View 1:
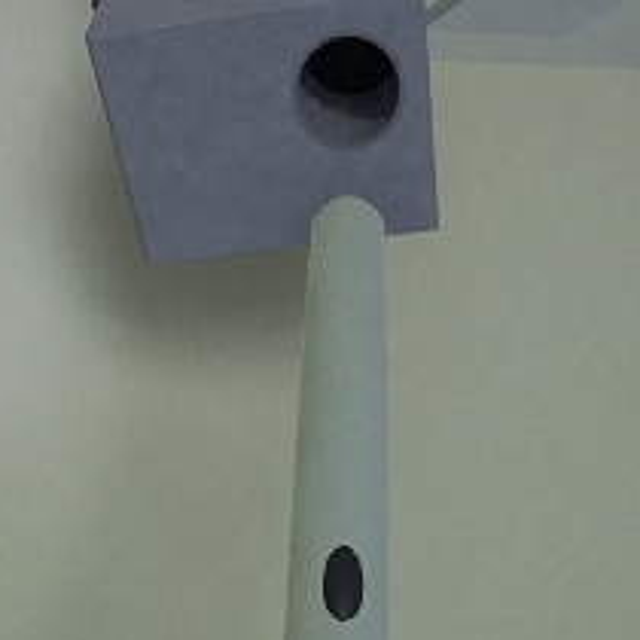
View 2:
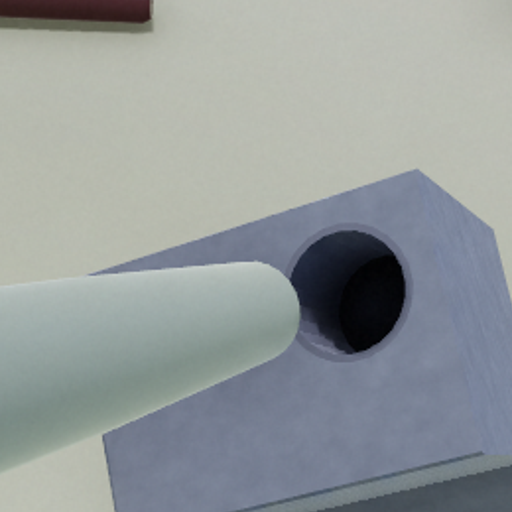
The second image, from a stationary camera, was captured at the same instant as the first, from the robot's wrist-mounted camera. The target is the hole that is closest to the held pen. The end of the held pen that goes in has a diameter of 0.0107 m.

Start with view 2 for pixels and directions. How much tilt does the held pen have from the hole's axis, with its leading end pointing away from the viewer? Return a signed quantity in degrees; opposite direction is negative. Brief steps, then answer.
Leading end at (260, 310)
30 mm back along its center line: (106, 349)
If it were straight, that would be at (97, 262)
The difference has a component of 31.5 px toward the viewer
At about 11.3 px/mm, that's 31.5 / 11.3 = 2.8 mm
Its tail end leans asin(2.8 / 30) = 5° that way, so its leading end points away from the viewer
So: 5
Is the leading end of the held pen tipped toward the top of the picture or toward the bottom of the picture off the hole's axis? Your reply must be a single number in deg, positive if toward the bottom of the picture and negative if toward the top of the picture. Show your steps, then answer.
Leading end at (260, 310)
30 mm back along its center line: (106, 349)
If it were straight, that would be at (97, 262)
The difference has a component of 78.7 px toward the bottom of the picture
At about 13.19 px/mm, that's 78.7 / 13.19 = 6.0 mm
Its tail end leans asin(6.0 / 30) = 12° that way, so its leading end points toward the top of the picture
So: -12
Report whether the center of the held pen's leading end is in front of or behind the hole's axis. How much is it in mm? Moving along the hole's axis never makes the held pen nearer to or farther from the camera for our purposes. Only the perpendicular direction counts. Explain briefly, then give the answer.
View 2: leading end at (260, 310), hole at (345, 292)
View 1: leading end at (348, 219), hole at (348, 92)
Let g be the gap along the axis, d the offset away from view 2's camera, and s the offset downward in view 2
s ≈ 4.9 mm
In view 2 it looks 7.3 mm out along the axis: 0.37 g + 0.93 d - 0.04 s = 7.3
In view 1 it looks 15.4 mm out along the axis: 0.37 g - 0.37 d + 0.85 s = 15.4
Solving: g = 27.5 mm, d = -2.9 mm
So: 2.9 mm in front
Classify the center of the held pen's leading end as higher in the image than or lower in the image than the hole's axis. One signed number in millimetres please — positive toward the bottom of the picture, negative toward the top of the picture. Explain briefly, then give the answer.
Leading end at (260, 310), hole at (345, 292)
Gap along the axis ≈ 27.5 mm
Pushed straight in, it lands at (354, 337)
Its miss has a component of 39.8 px toward the bottom of the picture
Scale that way ≈ 8.17 px/mm
Offset = 39.8 / 8.17 = 4.9 mm
So: 4.9
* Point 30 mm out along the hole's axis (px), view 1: (343, 187)
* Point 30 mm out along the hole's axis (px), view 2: (240, 251)
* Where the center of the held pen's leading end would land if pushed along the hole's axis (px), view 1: (351, 131)
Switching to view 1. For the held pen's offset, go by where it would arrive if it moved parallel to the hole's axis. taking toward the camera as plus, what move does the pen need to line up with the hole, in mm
+5.7 mm
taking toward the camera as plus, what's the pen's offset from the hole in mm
-5.7 mm
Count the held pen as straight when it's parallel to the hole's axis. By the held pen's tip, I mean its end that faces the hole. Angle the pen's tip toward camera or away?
away
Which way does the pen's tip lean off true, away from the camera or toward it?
Toward
